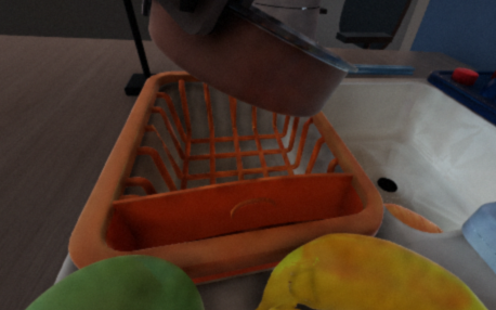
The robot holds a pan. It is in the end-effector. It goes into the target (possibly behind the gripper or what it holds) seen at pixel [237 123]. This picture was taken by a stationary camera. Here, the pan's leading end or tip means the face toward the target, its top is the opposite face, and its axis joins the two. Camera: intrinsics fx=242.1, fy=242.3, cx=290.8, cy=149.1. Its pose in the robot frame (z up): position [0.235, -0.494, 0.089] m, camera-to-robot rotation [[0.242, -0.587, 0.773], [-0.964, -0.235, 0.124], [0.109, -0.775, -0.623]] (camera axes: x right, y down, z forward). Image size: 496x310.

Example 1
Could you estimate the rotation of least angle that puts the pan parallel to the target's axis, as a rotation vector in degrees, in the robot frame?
[-18, -15, 0]

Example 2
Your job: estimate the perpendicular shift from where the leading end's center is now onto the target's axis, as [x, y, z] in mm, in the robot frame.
[-4.0, 2.4, 0.0]

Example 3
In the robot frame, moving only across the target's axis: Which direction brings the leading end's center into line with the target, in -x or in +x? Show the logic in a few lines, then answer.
Move right ≈ -3.9 mm, along [0.40, -0.91, 0.00]
Move away from the camera ≈ -2.7 mm, along [0.91, 0.40, 0.00]
x: -3.9 × 0.4 + -2.7 × 0.91 = -4.0 mm
Answer: -x

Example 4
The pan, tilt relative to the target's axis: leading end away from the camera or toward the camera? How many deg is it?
Toward, 7 degrees

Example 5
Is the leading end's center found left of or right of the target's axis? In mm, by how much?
Right, 3.9 mm

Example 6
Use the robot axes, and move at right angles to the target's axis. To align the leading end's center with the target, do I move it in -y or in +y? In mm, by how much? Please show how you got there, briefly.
Move right ≈ -3.9 mm, along [0.40, -0.91, 0.00]
Move away from the camera ≈ -2.7 mm, along [0.91, 0.40, 0.00]
y: -3.9 × -0.91 + -2.7 × 0.4 = 2.5 mm
Answer: +y, 2.5 mm

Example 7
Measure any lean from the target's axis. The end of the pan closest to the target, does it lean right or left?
It leans left.

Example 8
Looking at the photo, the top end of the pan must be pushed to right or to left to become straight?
left

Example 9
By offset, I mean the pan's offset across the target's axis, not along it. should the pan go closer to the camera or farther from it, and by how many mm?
closer to the camera, 2.7 mm

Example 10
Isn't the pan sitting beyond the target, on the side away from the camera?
Yes

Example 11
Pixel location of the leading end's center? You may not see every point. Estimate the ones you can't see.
(243, 74)

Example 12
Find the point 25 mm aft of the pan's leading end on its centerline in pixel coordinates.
(263, 26)

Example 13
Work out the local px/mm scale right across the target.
1.8

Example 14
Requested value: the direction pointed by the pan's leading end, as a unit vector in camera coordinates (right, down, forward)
[-0.46, 0.79, 0.41]

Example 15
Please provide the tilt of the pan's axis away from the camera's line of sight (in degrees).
76 degrees

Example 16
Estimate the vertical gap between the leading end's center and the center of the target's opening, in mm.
28.5 mm

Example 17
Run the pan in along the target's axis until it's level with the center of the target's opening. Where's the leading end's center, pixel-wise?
(244, 120)
